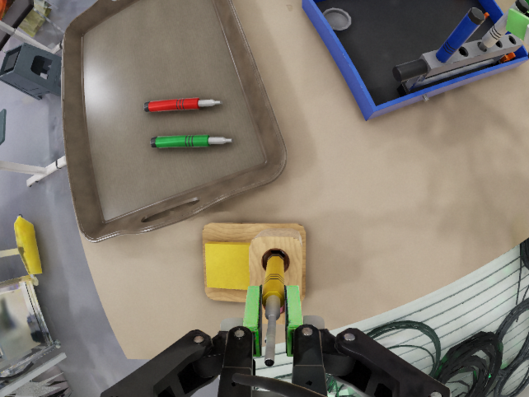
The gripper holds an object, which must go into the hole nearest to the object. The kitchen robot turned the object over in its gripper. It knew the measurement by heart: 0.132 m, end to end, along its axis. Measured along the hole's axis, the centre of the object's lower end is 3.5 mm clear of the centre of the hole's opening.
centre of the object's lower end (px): (275, 260)
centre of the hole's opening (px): (275, 261)
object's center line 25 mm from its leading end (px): (275, 271)
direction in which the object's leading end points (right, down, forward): [0.03, -0.06, 1.00]
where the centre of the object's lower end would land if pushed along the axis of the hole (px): (276, 259)
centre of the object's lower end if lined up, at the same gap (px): (275, 262)
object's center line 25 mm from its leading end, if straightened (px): (273, 268)

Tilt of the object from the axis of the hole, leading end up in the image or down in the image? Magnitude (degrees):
4.9° up

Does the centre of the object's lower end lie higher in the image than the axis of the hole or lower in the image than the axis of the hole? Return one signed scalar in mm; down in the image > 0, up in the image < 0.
-1.9

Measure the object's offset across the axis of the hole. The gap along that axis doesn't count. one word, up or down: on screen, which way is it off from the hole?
up
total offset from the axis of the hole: 2.0 mm
